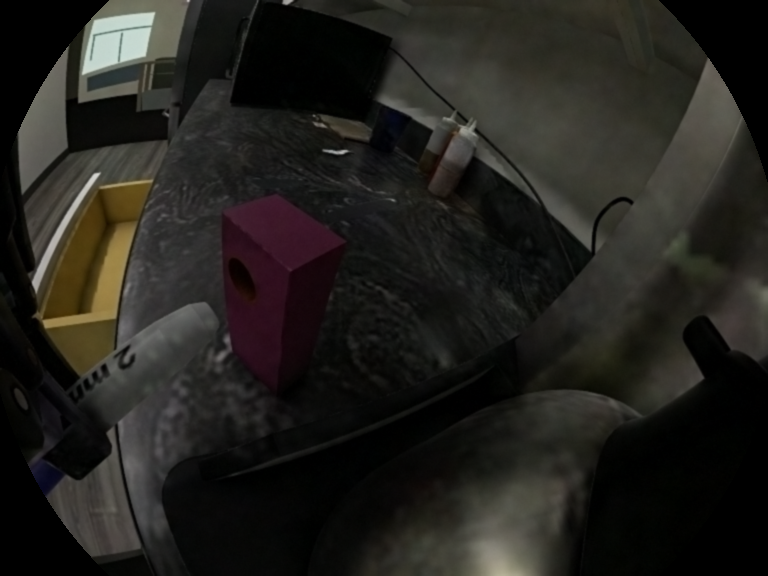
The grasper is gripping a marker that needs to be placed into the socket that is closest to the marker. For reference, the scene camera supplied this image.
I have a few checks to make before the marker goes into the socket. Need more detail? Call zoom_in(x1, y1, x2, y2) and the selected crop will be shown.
zoom_in(90, 160, 410, 480)
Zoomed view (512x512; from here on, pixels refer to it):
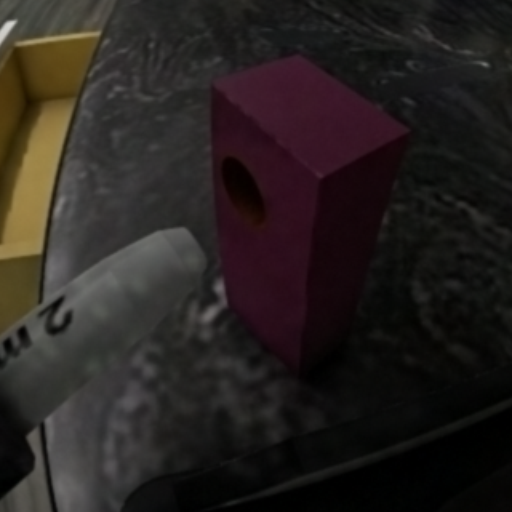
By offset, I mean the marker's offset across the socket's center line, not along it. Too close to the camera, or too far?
Too close.
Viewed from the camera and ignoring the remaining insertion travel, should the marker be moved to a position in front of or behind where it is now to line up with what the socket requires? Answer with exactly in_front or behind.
behind
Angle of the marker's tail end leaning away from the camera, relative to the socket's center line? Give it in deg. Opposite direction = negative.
3
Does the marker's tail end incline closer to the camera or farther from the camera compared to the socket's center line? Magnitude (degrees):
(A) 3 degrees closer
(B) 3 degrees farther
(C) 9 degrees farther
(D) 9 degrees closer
B
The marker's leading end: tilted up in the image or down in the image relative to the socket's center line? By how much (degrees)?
up, 4 degrees
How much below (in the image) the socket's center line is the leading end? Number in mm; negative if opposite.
6
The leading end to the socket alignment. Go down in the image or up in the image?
up
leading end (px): [195, 245]
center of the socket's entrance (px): [242, 191]
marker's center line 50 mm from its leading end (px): [31, 373]
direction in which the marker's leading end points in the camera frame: [0.52, -0.50, 0.70]
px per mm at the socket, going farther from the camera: 1.4
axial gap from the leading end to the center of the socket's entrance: 23 mm
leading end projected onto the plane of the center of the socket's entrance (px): [269, 202]
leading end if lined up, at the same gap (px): [172, 230]
